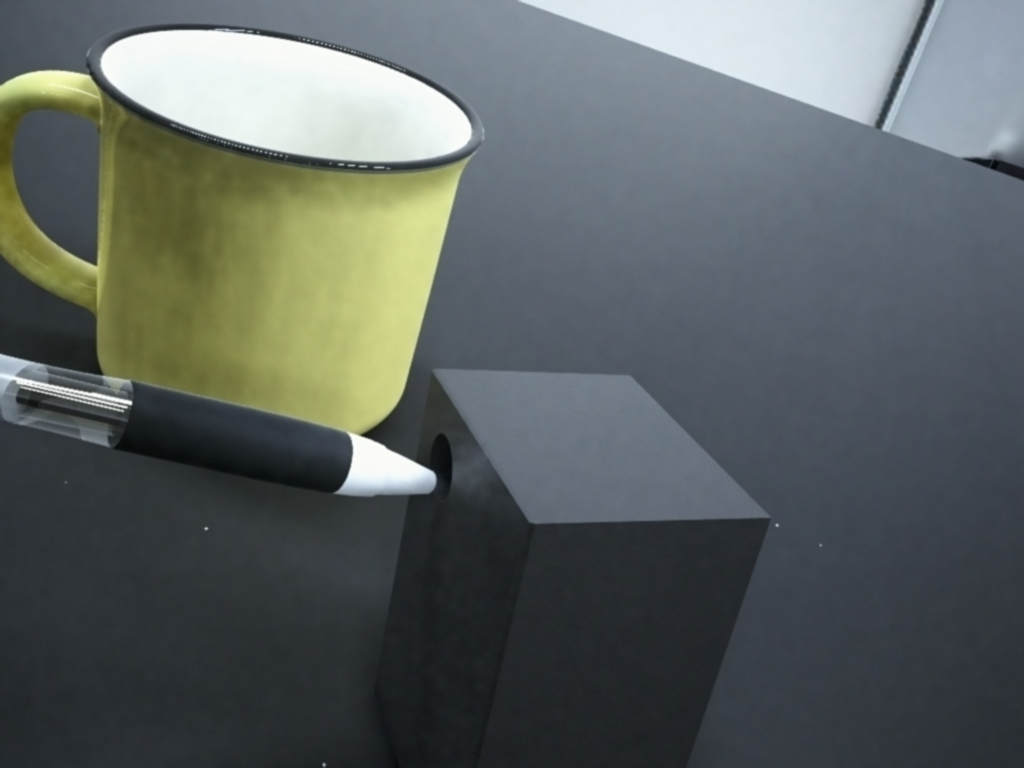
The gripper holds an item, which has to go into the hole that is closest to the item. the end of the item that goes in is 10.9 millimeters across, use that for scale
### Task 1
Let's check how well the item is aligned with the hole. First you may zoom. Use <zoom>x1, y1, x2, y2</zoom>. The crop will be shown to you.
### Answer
<zoom>220, 300, 550, 630</zoom>
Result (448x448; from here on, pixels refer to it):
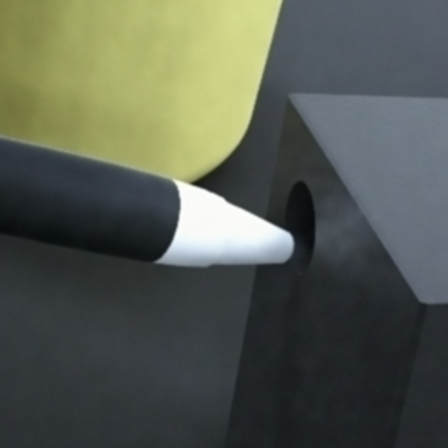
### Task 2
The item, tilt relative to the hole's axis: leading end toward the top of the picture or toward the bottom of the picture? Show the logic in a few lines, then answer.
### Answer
Leading end at x=286, y=248
30 mm back along its center line: x=70, y=200
If it were straight, that would be at x=48, y=250
The difference has a component of 49.5 px toward the top of the picture
At about 8.49 px/mm, that's 49.5 / 8.49 = 5.8 mm
Its rear end leans asin(5.8 / 30) = 11° that way, so its leading end points toward the bottom of the picture
So: down
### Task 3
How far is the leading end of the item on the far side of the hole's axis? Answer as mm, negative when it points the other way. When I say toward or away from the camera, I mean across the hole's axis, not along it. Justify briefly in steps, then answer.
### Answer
Leading end at x=286, y=248, hole at x=299, y=227
Gap along the axis ≈ 1.5 mm
Pushed straight in, it lands at x=297, y=248
Its miss has a component of 1.8 px further from the camera
Scale that way ≈ 2.55 px/mm
Offset = 1.8 / 2.55 = 0.7 mm
So: 0.7
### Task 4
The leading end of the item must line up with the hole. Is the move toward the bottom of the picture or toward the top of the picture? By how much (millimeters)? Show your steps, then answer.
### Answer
Leading end at x=286, y=248, hole at x=299, y=227
Gap along the axis ≈ 1.5 mm
Pushed straight in, it lands at x=297, y=248
Its miss has a component of 20.4 px toward the bottom of the picture
Scale that way ≈ 7.83 px/mm
Offset = 20.4 / 7.83 = 2.6 mm
So: up, 2.6 mm
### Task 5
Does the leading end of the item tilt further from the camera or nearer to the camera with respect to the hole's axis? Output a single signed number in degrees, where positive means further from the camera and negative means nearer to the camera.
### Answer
13
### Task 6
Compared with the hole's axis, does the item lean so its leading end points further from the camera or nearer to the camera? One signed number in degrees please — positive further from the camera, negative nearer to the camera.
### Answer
13
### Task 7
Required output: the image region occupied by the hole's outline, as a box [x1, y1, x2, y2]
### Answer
[284, 180, 315, 274]
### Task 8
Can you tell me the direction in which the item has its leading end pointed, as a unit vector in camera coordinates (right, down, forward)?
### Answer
[0.80, 0.24, 0.56]
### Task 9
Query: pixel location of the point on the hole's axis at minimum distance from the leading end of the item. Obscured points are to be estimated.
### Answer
x=288, y=227
